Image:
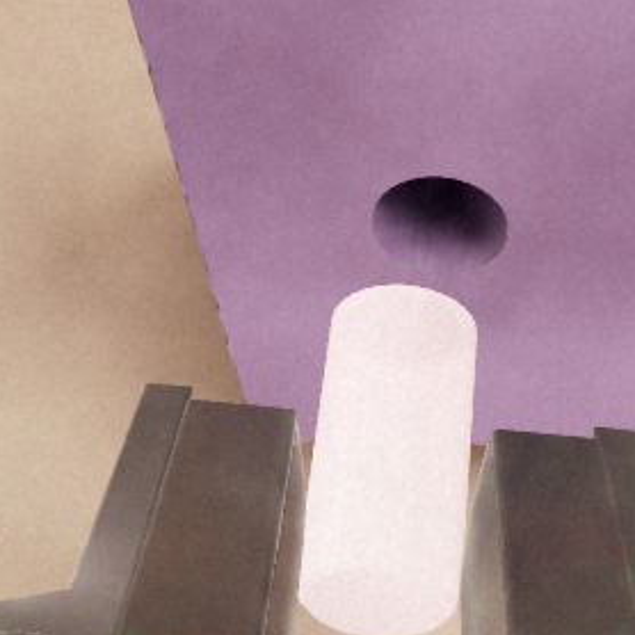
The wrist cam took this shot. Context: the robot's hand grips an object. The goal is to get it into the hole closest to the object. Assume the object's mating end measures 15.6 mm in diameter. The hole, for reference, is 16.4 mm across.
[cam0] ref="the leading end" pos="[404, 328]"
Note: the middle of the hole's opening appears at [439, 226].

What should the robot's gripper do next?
Swing the object's tail end 5 degrees toward the camera, pivoting on its leading end. Shift the object 2.5 mm right and 9.6 mm away from the camera. Then push it straight in.
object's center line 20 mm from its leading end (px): [388, 492]
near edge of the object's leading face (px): [409, 285]
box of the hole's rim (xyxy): [371, 176, 508, 273]
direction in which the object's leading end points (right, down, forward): [0.05, -0.84, 0.55]
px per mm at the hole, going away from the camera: 5.9
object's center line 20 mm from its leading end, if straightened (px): [383, 481]
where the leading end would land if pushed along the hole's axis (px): [426, 166]
